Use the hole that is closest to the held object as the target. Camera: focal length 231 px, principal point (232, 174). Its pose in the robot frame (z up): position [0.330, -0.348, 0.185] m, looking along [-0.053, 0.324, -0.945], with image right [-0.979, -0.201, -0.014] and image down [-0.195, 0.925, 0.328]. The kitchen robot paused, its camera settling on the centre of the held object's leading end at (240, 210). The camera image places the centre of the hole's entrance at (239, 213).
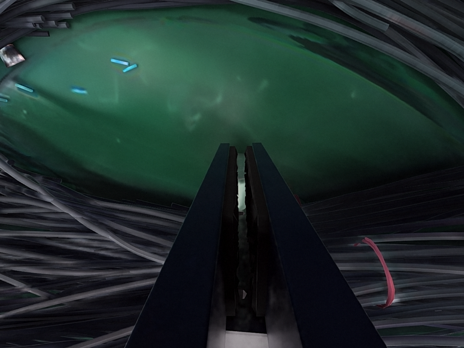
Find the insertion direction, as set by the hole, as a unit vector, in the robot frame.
[-0.15, 0.99, 0.00]
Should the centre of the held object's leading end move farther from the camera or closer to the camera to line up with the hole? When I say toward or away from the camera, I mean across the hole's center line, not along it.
Closer
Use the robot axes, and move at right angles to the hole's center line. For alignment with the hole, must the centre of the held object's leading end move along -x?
No
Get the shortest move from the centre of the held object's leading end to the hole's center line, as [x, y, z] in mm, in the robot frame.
[0.7, 0.1, 2.0]
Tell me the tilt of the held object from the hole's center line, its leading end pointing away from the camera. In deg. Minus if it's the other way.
0
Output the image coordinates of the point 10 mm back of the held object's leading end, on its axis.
(241, 188)
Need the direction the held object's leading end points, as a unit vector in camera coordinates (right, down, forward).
[0.00, 0.95, 0.32]
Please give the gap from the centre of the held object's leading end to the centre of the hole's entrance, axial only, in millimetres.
0.1
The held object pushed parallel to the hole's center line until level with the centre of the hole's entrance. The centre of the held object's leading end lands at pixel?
(240, 211)
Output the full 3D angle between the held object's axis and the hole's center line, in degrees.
3
